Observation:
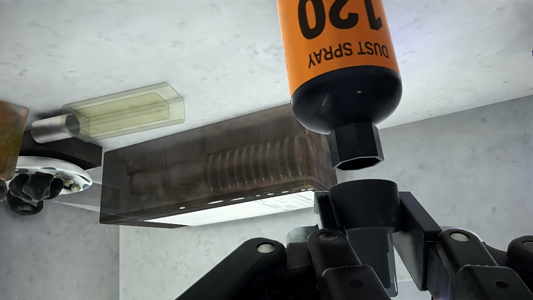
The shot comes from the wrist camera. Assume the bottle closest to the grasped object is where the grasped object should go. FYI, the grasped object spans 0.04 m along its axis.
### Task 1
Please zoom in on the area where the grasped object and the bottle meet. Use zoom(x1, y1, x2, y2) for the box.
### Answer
zoom(270, 100, 470, 300)
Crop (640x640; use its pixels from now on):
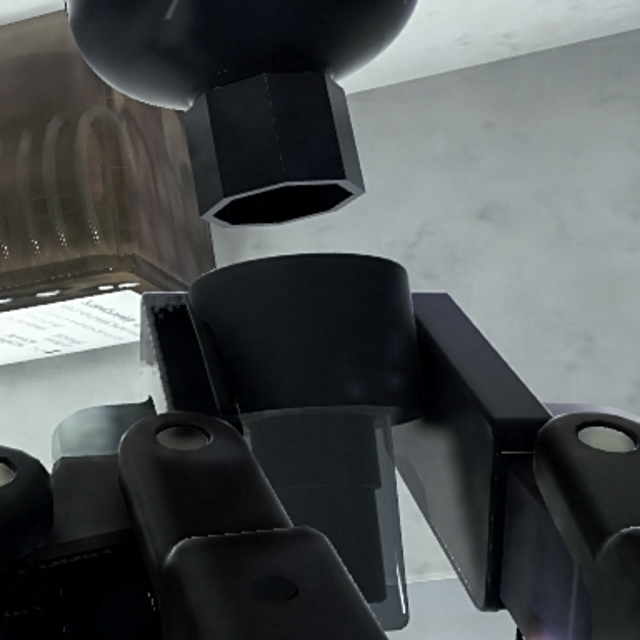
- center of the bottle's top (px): [281, 205]
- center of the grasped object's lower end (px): [296, 279]
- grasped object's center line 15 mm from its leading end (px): [309, 403]
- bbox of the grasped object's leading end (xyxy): [188, 250, 407, 304]
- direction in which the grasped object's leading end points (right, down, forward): [-0.02, -0.94, 0.34]
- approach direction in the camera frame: [-0.11, -0.94, 0.32]
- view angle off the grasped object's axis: 76°
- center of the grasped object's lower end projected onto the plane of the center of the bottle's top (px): [279, 195]
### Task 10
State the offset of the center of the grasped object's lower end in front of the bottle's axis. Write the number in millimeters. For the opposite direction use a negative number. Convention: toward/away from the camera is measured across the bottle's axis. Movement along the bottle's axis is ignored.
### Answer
+4.6
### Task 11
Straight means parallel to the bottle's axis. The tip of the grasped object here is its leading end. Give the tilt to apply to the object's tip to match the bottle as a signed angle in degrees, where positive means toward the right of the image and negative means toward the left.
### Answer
-5°
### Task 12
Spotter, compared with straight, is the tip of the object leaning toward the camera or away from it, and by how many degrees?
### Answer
Away from the camera, 2°
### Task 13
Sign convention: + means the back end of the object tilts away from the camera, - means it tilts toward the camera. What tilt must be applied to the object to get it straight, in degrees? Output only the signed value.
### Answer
+2
